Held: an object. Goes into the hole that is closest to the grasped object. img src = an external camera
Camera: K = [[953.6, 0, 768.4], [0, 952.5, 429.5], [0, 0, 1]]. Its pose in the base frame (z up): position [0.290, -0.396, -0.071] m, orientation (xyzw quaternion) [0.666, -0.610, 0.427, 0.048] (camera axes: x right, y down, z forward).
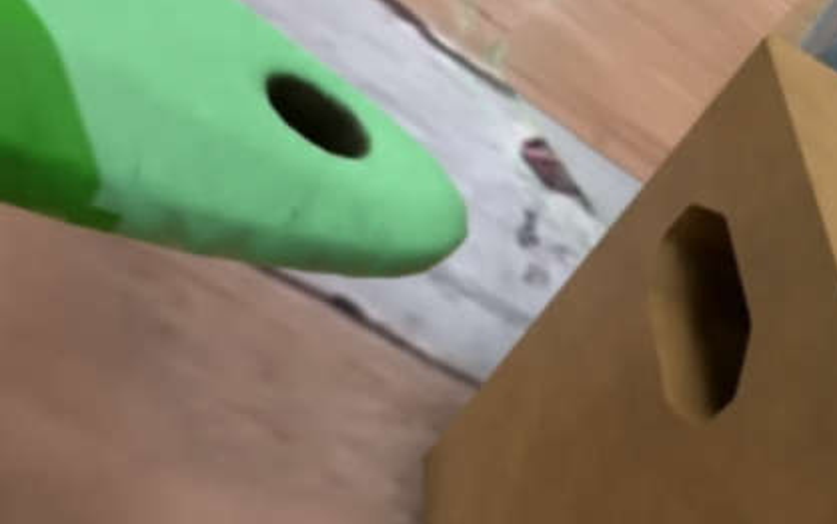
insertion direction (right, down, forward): [0.76, 0.19, 0.62]
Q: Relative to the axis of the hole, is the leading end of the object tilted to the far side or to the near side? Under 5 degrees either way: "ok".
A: far side
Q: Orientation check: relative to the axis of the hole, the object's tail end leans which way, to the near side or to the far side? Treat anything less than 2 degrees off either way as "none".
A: near side
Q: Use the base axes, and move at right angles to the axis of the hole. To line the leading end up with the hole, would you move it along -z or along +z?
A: -z
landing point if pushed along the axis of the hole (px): [715, 318]
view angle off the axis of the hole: 58 degrees
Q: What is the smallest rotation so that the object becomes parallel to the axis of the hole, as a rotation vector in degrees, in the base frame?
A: [-9, -1, 0]
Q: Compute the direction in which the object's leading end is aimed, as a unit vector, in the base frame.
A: [0.06, -0.99, -0.15]
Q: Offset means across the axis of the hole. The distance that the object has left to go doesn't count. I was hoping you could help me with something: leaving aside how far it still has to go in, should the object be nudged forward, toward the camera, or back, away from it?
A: back
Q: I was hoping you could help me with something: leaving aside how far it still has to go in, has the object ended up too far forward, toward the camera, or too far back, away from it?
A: forward
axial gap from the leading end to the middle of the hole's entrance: 30.7 mm
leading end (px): [457, 232]
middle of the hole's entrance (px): [695, 310]
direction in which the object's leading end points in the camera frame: [0.66, 0.26, 0.71]
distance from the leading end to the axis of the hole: 4.5 mm
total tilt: 9 degrees
